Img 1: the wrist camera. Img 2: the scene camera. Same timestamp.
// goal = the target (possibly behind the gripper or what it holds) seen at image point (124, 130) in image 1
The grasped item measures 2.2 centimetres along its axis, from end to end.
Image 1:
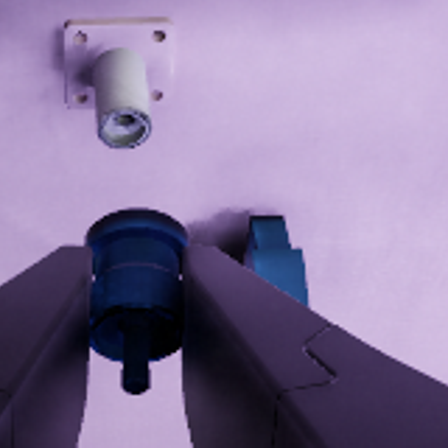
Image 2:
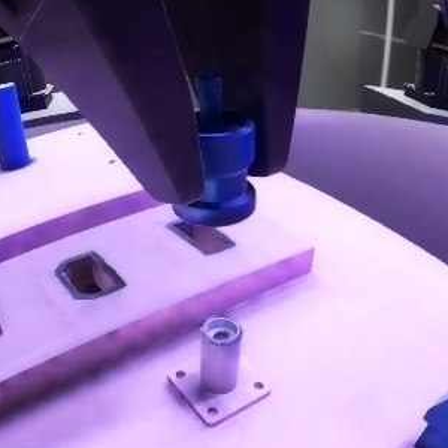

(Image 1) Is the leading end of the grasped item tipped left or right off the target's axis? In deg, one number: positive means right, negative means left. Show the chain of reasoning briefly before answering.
Leading end at [137, 239]
20 mm back along its center line: [135, 374]
If it were straight, that would be at [149, 368]
The difference has a component of 13.6 px left
At about 8.54 px/mm, that's 13.6 / 8.54 = 1.6 mm
Its rear end leans asin(1.6 / 20) = 5° that way, so its leading end points right
Final answer: 5
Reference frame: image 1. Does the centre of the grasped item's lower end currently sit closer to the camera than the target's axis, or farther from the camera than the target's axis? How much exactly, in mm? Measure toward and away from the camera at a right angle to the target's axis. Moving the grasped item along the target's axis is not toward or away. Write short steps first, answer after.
Image 1: leading end at [137, 239], target at [124, 130]
Image 2: leading end at [213, 206], target at [221, 329]
Let g be the gap along the axis, d the offset away from image 1's camera, and s the offset to the right in image 1
s ≈ 0.4 mm
In image 1 it looks 14.4 mm out along the axis: 0.68 g + 0.74 d = 14.4
In image 2 it looks 20.2 mm out along the axis: 0.74 g - 0.49 d + 0.46 s = 20.2
Solving: g = 24.8 mm, d = -3.4 mm
Final answer: closer, 3.4 mm
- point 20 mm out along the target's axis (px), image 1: [133, 229]
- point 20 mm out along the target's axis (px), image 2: [224, 239]
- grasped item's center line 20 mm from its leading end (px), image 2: [209, 89]
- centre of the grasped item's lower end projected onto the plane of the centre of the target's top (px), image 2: [212, 320]
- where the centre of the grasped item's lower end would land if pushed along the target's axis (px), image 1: [125, 114]
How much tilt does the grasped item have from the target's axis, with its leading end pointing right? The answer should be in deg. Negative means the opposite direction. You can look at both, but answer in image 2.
1
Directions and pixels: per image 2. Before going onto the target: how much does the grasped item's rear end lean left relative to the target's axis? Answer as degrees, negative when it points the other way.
1
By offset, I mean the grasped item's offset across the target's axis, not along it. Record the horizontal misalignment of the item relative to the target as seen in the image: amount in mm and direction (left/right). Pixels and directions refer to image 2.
1.9 mm left
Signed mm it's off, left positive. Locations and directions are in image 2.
1.9 mm
